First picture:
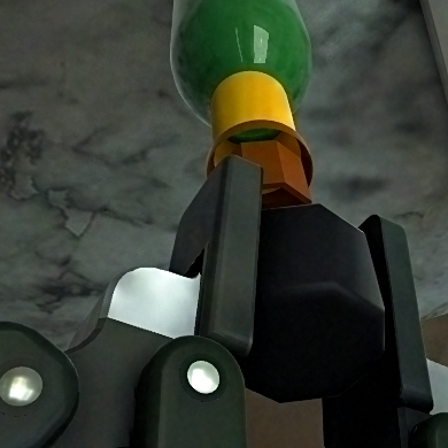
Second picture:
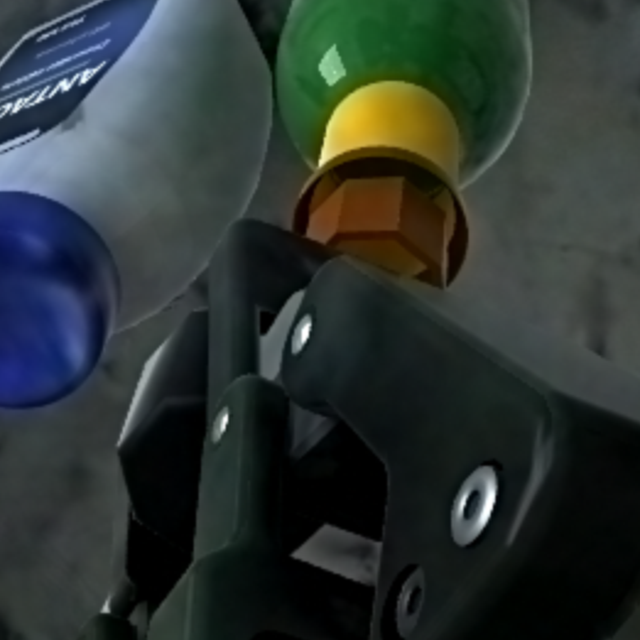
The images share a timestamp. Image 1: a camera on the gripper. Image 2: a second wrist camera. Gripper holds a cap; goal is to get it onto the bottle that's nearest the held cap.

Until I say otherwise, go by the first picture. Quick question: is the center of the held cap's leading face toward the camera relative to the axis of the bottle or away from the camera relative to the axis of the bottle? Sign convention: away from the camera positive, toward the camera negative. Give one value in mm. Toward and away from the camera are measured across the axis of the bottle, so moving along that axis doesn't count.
-13.1
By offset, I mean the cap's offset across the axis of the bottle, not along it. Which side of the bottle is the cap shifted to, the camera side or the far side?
The camera side, 13.1 mm.
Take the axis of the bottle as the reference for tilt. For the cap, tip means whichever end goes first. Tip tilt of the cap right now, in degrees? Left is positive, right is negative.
-3°
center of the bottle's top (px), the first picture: (267, 220)
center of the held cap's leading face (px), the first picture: (294, 257)
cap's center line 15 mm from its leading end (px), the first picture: (301, 320)
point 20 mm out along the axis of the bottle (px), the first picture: (277, 281)
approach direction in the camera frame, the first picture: [-0.16, -0.56, 0.82]
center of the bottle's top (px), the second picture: (370, 295)
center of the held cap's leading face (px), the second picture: (250, 383)
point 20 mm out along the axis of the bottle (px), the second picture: (360, 367)
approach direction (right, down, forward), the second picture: [0.18, -0.48, 0.86]
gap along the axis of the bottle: 28.2 mm
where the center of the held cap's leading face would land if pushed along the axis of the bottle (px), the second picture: (276, 280)
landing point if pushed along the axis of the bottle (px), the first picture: (277, 170)
